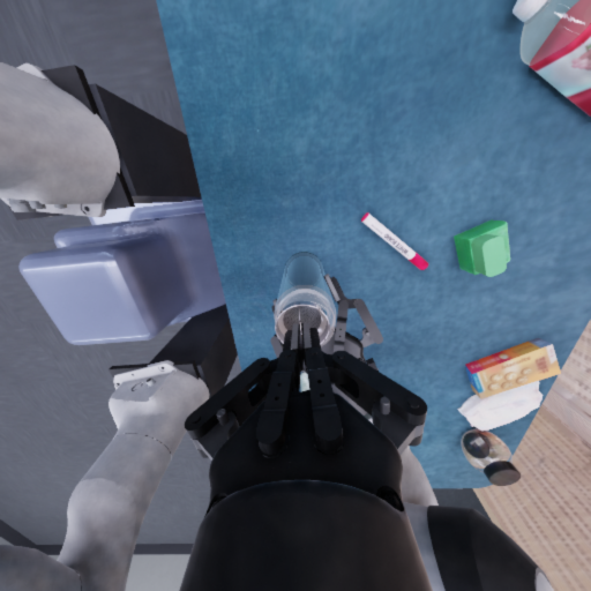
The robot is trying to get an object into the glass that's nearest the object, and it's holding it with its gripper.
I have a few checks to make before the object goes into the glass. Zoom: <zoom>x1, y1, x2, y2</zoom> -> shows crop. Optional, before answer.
<zoom>250, 230, 390, 370</zoom>
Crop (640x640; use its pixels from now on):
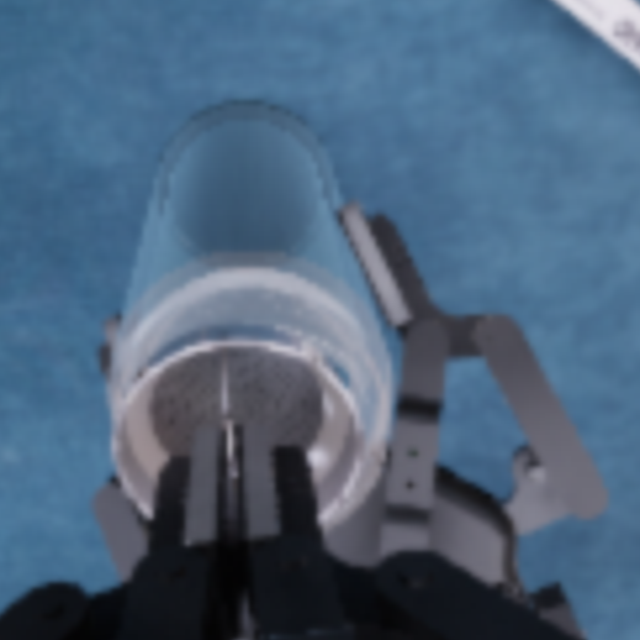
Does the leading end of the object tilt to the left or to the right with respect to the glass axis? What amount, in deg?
Left, 1 deg
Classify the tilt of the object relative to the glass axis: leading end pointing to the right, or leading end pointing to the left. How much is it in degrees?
Left, 1 deg
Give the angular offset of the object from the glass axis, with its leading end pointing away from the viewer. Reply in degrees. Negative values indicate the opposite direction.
-1
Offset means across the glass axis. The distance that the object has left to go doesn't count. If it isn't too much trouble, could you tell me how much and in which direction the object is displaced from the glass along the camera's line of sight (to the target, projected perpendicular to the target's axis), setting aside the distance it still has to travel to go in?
12.0 mm toward the camera
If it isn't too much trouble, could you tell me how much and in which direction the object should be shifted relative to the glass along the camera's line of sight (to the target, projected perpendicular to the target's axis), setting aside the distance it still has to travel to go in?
12.0 mm away from the camera
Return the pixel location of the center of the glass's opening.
(251, 443)
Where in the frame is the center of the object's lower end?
(237, 411)
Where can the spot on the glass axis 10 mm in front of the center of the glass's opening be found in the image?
(251, 468)
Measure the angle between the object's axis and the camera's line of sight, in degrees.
32 deg
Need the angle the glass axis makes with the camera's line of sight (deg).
33 deg
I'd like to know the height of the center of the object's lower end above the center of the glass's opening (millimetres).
5.6 mm
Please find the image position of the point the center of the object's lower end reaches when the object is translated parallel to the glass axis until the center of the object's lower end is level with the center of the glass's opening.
(236, 398)
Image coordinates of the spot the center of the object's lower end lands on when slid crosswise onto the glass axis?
(251, 457)
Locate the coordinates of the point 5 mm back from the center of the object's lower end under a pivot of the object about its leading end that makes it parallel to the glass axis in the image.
(237, 423)
